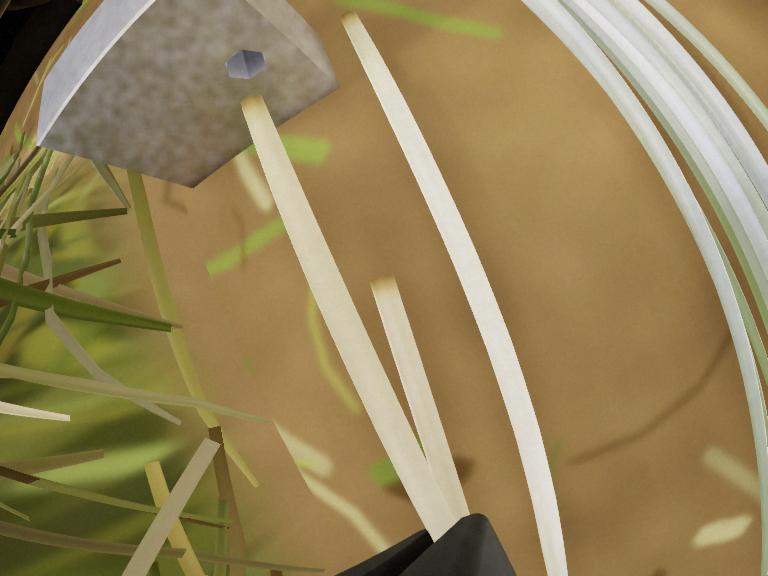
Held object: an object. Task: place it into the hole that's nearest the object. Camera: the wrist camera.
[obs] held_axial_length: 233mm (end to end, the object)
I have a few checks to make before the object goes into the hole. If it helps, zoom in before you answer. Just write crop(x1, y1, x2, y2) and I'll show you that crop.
crop(100, 0, 400, 300)
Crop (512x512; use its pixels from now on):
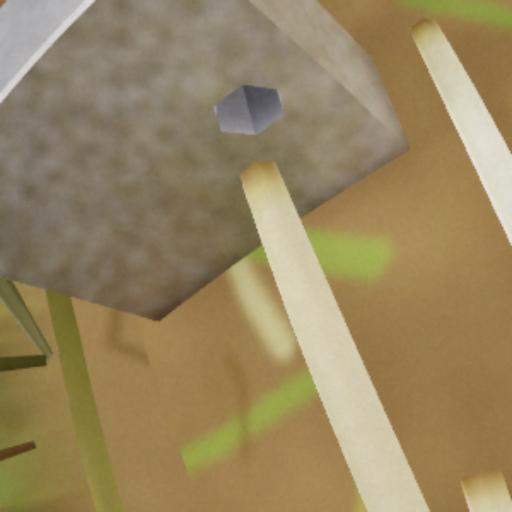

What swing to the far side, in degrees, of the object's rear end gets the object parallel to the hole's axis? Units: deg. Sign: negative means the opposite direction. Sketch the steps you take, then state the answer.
Leading end at (258, 174)
20 mm back along its center line: (330, 341)
If it were straight, that would be at (307, 348)
The difference has a component of 1.7 px to the far side
At about 4.95 px/mm, that's 1.7 / 4.95 = 0.3 mm
Its rear end leans asin(0.3 / 20) = 1° that way, so its leading end points to the near side
So: -1

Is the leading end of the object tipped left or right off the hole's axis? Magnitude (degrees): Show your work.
Leading end at (258, 174)
20 mm back along its center line: (330, 341)
If it were straight, that would be at (307, 348)
The difference has a component of 23.7 px right
At about 11.77 px/mm, that's 23.7 / 11.77 = 2.0 mm
Its rear end leans asin(2.0 / 20) = 6° that way, so its leading end points left
So: 6° left

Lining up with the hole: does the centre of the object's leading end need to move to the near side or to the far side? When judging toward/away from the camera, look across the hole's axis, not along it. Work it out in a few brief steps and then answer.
Leading end at (258, 174), hole at (249, 110)
Gap along the axis ≈ 11.3 mm
Pushed straight in, it lands at (239, 100)
Its miss has a component of 12.8 px to the near side
Scale that way ≈ 6.35 px/mm
Offset = 12.8 / 6.35 = 2.0 mm
So: far side

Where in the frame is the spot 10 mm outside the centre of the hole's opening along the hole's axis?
(266, 175)

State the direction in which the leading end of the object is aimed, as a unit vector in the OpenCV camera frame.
[-0.44, -0.89, 0.11]
